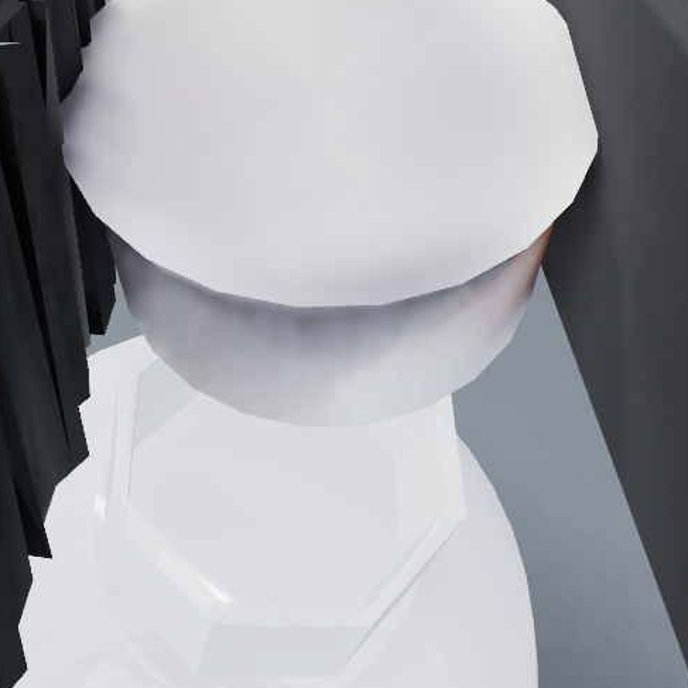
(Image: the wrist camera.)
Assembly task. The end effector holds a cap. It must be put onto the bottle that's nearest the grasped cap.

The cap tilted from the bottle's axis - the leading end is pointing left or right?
Right
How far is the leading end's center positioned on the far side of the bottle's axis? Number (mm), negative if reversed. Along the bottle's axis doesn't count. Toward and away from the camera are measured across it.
+14.3
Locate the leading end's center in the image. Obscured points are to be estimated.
(327, 236)
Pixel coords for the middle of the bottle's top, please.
(289, 438)
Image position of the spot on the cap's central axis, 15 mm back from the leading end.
(328, 97)
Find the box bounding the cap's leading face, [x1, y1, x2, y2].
[118, 91, 536, 427]
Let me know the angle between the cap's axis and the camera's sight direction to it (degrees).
37.2 deg
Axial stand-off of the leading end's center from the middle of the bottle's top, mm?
4.7 mm
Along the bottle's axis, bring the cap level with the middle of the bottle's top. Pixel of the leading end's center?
(317, 270)
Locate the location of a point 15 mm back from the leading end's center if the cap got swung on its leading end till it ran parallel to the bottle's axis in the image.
(366, 106)
